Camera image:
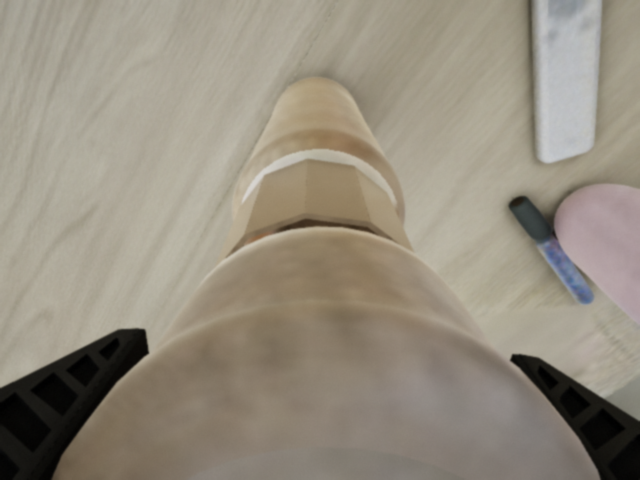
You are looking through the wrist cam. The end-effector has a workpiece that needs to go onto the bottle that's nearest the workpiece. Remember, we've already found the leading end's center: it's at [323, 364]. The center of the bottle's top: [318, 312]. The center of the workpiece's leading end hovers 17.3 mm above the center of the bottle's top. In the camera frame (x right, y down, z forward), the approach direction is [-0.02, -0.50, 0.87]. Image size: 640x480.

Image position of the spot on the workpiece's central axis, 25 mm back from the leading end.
[324, 463]
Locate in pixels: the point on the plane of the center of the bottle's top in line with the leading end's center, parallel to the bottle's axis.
[321, 312]
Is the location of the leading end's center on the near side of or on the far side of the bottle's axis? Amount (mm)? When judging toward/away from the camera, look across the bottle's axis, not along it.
far side, 0.1 mm
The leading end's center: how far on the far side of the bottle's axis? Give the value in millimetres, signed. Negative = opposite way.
0.1
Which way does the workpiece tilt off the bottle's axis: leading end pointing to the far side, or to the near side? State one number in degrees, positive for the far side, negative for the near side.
12.1
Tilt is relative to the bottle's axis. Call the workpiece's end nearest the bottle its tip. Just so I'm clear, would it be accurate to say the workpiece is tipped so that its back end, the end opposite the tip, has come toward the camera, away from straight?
Yes
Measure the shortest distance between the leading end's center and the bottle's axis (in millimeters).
0.9 mm
